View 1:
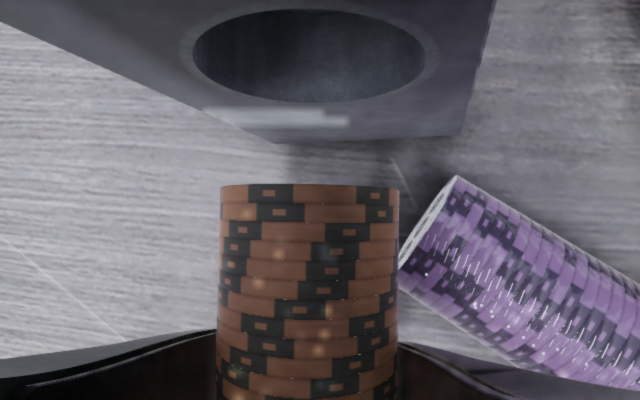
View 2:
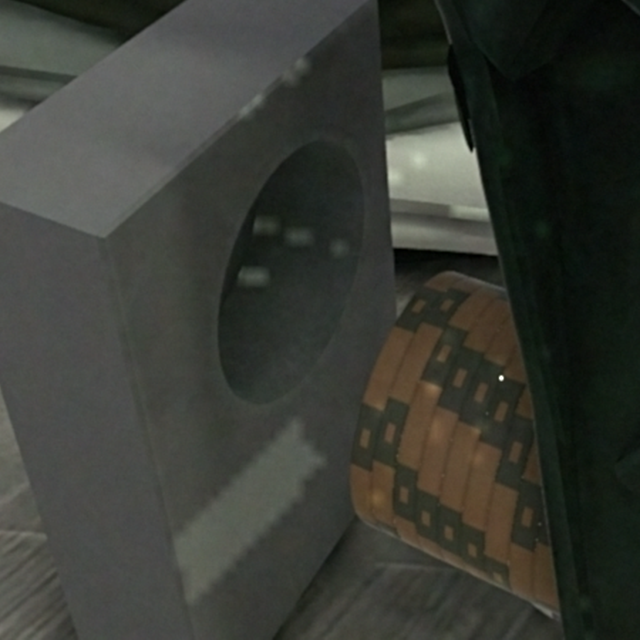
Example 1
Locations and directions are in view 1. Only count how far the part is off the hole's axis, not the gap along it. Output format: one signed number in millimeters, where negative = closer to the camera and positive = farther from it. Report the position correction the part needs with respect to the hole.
-13.6
